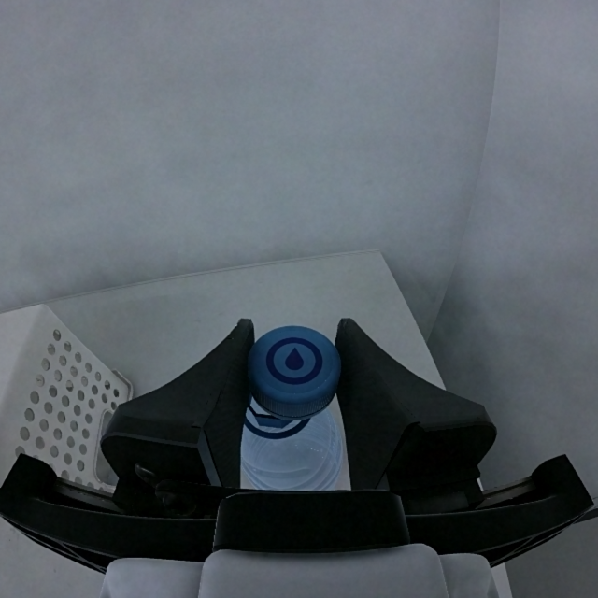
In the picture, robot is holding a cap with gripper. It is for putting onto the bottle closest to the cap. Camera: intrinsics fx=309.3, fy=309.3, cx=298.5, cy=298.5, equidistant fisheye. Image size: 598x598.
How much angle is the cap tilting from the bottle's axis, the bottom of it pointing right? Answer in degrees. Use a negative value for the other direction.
-6
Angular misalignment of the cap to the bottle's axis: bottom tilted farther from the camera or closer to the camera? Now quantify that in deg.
2° farther
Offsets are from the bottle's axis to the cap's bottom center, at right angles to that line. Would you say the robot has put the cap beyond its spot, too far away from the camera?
No
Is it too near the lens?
Yes
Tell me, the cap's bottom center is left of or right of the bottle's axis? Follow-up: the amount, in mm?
8.6 mm right
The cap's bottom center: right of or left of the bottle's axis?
Right
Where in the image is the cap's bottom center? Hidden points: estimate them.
(293, 380)
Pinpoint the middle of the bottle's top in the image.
(272, 390)
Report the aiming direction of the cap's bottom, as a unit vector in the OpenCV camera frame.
[-0.04, 0.70, 0.71]
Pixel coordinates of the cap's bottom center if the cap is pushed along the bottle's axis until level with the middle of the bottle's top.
(296, 397)
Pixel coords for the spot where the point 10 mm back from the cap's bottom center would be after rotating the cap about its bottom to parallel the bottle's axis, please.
(290, 365)
